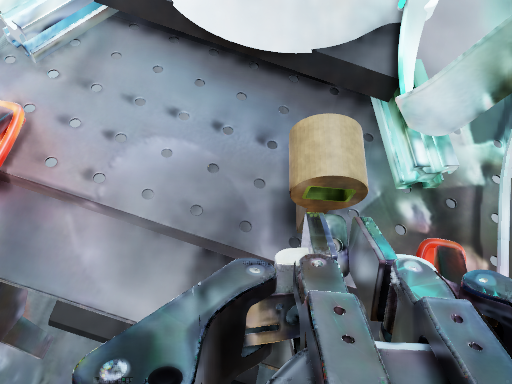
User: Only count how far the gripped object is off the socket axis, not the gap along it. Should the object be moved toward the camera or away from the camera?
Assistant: toward the camera

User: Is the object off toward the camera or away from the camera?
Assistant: away from the camera

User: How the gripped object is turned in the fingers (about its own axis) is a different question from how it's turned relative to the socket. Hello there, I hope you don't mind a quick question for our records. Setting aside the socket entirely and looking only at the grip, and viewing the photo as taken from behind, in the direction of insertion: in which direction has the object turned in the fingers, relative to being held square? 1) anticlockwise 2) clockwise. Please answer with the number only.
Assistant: 2

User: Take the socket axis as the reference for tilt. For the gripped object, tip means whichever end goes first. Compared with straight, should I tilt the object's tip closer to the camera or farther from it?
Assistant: Farther from the camera.

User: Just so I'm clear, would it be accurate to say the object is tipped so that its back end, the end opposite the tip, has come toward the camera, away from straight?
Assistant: No

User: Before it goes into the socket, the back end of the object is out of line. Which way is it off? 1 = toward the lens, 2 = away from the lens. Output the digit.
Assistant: 2
